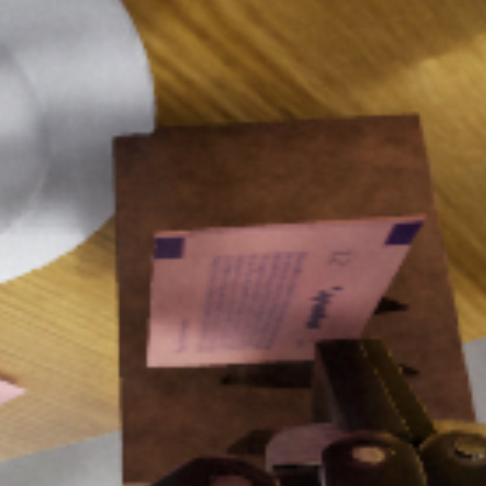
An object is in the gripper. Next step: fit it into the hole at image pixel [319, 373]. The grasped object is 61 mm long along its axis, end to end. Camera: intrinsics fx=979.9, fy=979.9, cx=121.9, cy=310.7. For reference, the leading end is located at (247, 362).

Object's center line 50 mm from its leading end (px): (281, 258)
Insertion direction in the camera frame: [0.05, 0.41, 0.91]
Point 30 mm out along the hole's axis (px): (342, 311)
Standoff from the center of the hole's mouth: 19 mm
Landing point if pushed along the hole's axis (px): (241, 397)
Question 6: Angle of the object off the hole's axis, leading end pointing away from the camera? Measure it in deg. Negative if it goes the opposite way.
5
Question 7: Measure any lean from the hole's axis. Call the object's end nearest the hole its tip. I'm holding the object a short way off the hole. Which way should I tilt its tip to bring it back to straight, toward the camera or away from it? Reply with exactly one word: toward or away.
toward
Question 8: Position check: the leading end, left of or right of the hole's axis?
Left
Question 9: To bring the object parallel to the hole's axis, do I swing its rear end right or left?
Left
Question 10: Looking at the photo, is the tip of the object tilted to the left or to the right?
To the left.
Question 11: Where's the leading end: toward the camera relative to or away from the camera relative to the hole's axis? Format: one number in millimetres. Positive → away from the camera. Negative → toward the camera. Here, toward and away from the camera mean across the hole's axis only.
-9
